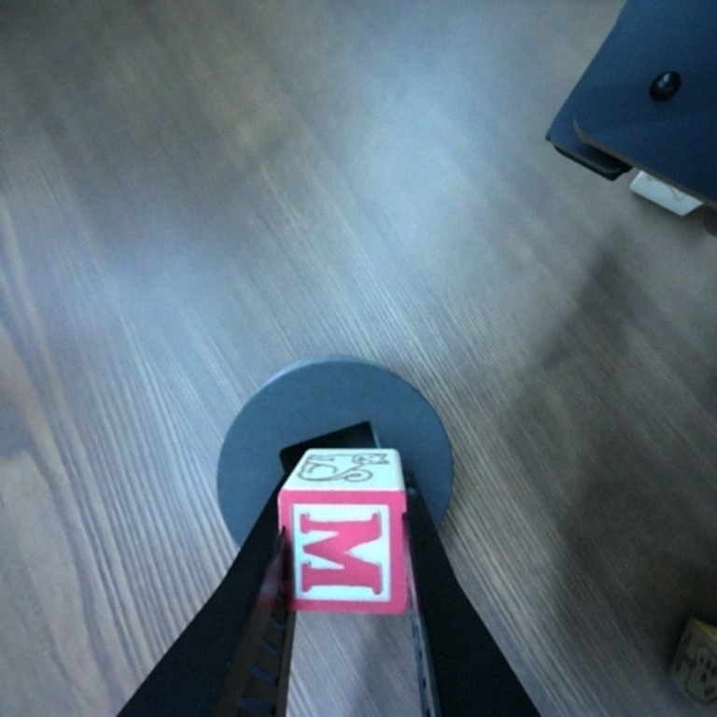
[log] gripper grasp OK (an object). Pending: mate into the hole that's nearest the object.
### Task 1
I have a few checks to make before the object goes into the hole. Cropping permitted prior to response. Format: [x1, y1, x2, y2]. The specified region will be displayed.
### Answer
[270, 340, 490, 560]
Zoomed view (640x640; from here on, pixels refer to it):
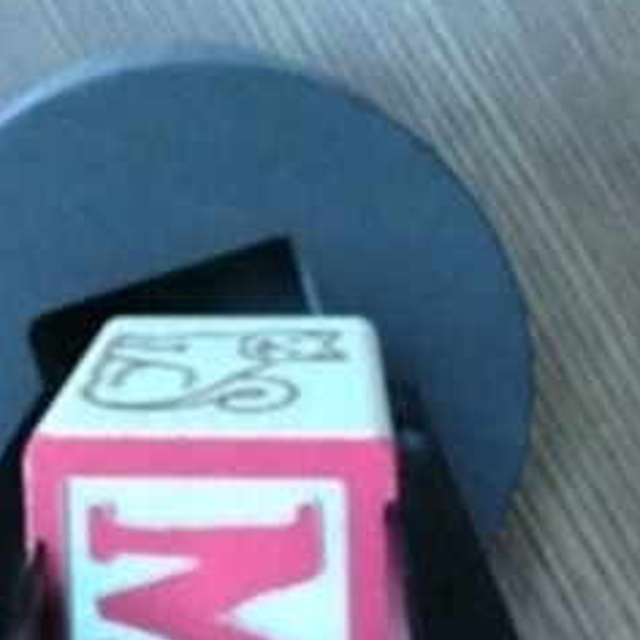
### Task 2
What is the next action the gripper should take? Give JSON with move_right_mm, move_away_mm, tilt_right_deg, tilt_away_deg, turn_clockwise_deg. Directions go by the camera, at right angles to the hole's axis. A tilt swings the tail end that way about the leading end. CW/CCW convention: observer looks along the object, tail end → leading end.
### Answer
{"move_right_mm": -3.6, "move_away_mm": 1.3, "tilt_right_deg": 10, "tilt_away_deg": 3, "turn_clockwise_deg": -16}
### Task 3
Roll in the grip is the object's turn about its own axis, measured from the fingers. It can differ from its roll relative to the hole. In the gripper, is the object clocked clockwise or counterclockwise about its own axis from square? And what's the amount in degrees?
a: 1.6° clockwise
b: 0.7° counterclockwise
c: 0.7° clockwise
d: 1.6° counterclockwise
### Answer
a
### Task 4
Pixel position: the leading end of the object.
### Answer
(241,450)
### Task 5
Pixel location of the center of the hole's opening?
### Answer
(202,405)
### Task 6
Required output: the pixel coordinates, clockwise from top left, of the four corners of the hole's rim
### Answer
(20,320), (295,229), (374,486), (109,580)
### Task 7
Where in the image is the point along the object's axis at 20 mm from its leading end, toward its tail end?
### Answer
(224,547)
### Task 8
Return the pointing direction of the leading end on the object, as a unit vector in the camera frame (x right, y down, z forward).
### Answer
[0.06, -0.05, 1.00]
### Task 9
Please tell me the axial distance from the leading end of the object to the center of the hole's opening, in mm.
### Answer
16.7
